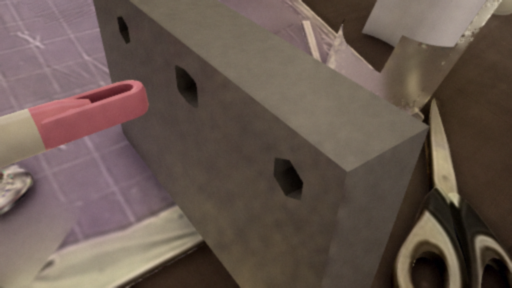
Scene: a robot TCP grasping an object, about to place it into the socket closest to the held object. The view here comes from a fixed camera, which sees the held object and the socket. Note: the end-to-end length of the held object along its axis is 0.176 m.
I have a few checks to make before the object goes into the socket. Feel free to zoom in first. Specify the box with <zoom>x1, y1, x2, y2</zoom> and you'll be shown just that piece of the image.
<zoom>0, 0, 250, 250</zoom>
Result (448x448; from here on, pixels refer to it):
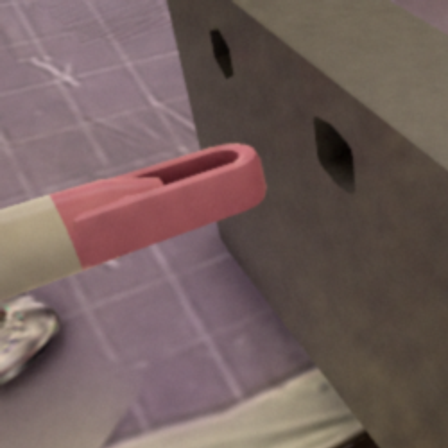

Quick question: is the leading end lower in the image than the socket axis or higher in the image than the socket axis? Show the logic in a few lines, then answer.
Leading end at (260, 167), socket at (334, 155)
Gap along the axis ≈ 14.3 mm
Pushed straight in, it lands at (331, 144)
Its miss has a component of 11.2 px up in the image
Scale that way ≈ 5.44 px/mm
Offset = 11.2 / 5.44 = 2.1 mm
=> higher
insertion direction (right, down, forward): [0.81, -0.36, 0.47]
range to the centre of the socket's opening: 14.4 cm
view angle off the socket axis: 68°
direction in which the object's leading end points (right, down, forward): [0.80, -0.37, 0.47]
